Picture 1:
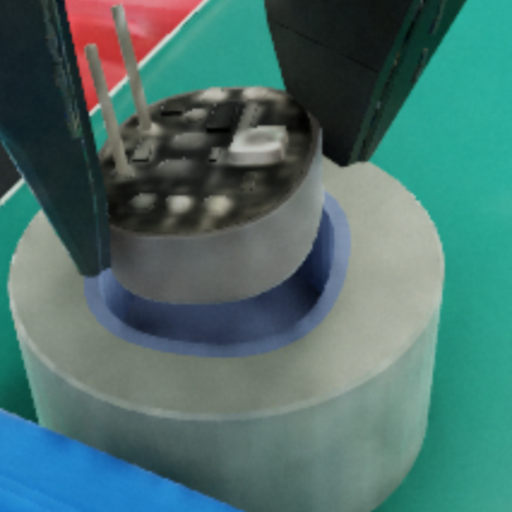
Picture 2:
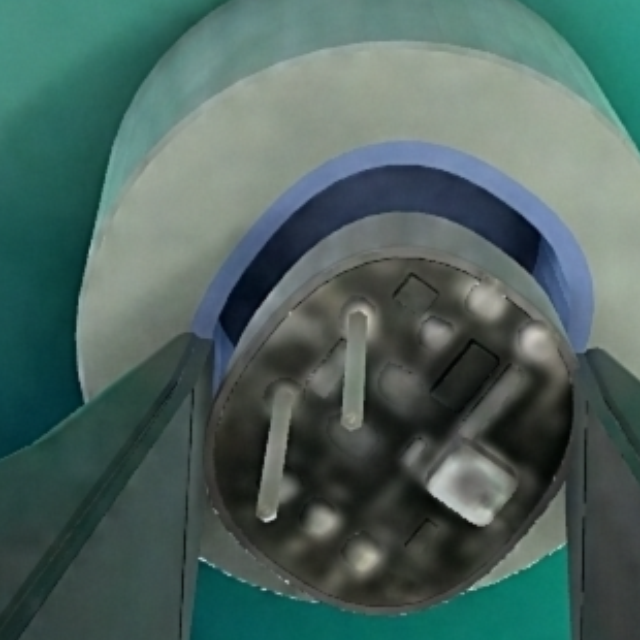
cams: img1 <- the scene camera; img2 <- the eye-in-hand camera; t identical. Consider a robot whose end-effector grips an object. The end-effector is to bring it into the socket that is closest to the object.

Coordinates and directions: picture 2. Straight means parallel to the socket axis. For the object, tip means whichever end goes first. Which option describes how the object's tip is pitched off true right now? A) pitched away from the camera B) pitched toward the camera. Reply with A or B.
A

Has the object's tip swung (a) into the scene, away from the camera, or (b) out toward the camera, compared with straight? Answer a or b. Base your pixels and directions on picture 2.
a

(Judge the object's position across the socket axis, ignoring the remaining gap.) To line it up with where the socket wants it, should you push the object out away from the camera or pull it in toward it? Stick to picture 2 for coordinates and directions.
Pull in

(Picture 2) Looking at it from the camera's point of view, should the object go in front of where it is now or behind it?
front

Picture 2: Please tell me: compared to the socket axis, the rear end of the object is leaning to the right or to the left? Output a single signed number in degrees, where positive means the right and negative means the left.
-4

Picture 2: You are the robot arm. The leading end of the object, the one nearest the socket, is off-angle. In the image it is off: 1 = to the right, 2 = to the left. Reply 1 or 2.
1

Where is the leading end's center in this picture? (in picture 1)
(215, 230)

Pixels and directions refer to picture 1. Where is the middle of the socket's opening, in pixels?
(215, 253)

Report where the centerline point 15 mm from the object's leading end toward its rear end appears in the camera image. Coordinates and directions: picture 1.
(191, 120)

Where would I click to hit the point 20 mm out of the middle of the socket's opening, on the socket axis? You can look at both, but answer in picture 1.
(205, 110)

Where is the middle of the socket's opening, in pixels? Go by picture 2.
(391, 339)

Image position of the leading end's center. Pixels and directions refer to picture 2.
(394, 372)

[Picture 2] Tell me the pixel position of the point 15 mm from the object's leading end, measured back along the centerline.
(394, 467)

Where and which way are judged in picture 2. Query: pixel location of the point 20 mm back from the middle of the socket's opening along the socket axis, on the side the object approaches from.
(415, 481)

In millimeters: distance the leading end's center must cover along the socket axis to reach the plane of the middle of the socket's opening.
4.1 mm

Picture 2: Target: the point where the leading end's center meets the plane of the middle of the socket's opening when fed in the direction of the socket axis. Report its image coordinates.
(389, 346)

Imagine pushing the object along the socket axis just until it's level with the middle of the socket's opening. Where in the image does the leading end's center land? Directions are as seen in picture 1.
(217, 257)
